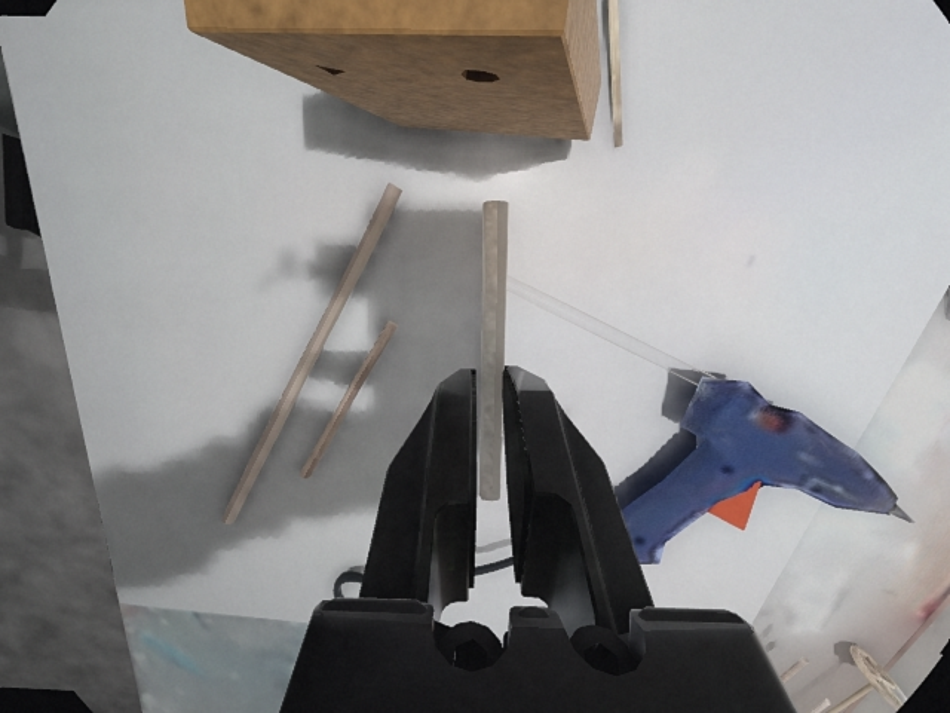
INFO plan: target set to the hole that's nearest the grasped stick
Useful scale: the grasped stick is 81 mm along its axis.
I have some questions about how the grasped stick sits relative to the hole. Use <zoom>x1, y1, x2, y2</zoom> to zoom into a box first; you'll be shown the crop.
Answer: <zoom>370, 0, 750, 380</zoom>
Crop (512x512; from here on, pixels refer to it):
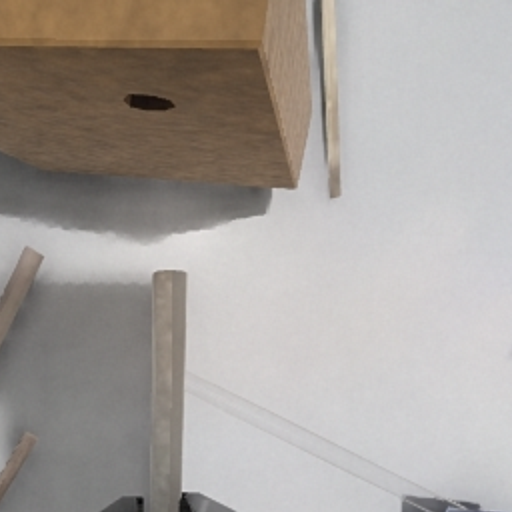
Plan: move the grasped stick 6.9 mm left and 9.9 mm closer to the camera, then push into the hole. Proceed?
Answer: Not yet. Swing the grasped stick's back end 5.8° left and 11.2° farther from the camera, pivoting on its leading end. Then make that move, and guide it straight in.
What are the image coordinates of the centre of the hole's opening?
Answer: (148, 103)
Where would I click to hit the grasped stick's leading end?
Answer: (170, 273)
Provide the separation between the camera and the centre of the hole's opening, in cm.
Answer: 10.0 cm
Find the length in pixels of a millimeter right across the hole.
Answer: 6.5
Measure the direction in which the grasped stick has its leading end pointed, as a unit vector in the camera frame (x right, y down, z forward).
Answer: [0.01, -0.98, -0.18]
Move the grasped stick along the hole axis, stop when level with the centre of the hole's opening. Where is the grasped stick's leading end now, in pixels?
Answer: (188, 125)
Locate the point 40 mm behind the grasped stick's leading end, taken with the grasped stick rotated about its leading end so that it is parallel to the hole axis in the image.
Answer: (145, 470)
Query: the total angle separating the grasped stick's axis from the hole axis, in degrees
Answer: 12.6°
